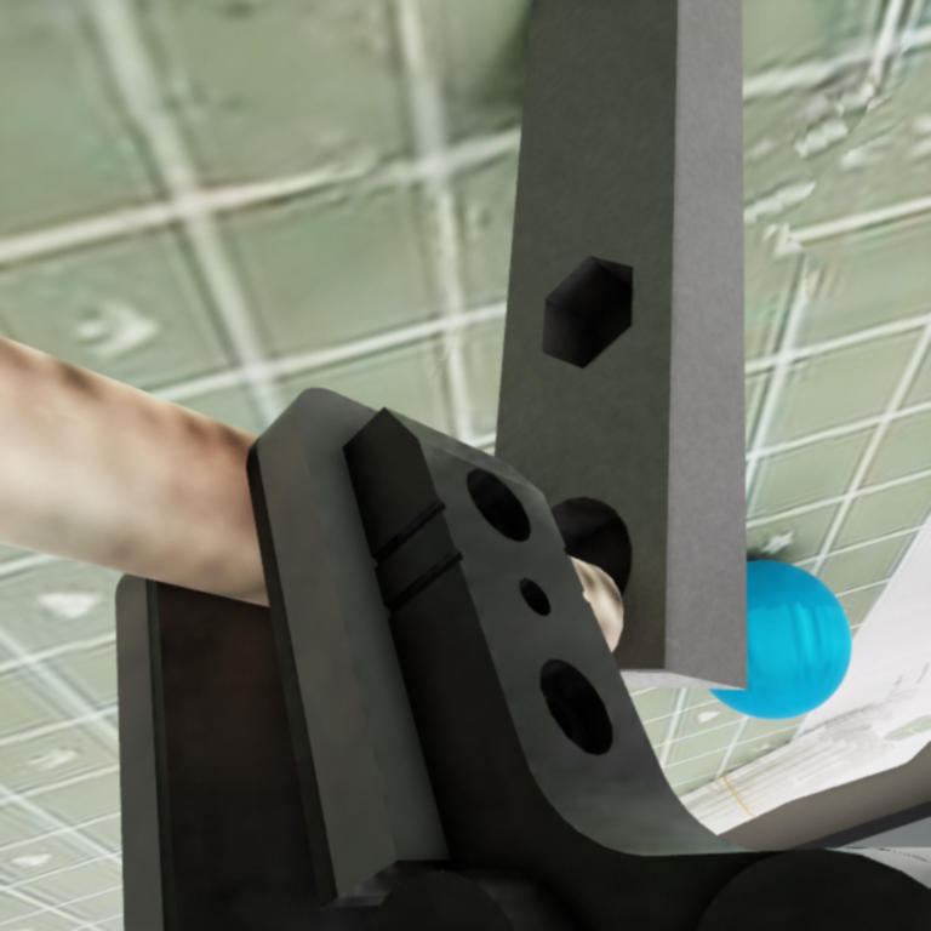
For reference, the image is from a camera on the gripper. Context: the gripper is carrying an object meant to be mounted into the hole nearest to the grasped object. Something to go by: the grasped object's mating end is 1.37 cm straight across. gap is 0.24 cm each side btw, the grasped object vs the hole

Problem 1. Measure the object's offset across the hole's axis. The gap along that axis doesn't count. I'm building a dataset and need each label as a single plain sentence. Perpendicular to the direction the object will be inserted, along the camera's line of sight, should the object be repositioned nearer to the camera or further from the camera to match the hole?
It should be repositioned further from the camera.

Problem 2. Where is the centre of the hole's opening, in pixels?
(572, 564)

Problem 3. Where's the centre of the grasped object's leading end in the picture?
(578, 620)

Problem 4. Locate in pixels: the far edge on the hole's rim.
(523, 550)

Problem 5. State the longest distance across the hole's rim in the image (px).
139 px

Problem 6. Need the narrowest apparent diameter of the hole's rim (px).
108 px

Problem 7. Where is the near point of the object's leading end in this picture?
(624, 635)

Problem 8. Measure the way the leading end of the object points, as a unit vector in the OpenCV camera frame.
[0.68, 0.30, 0.67]

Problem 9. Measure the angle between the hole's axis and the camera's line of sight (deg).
39 degrees

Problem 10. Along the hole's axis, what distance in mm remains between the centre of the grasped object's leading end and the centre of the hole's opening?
6.1 mm

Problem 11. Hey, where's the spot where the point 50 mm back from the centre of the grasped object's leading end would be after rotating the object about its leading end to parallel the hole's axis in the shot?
(217, 526)

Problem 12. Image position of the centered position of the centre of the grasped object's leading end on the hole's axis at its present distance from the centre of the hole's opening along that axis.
(544, 554)

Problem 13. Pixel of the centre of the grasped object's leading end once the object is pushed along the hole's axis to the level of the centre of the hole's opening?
(608, 628)

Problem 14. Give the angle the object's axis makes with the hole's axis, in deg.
2 degrees
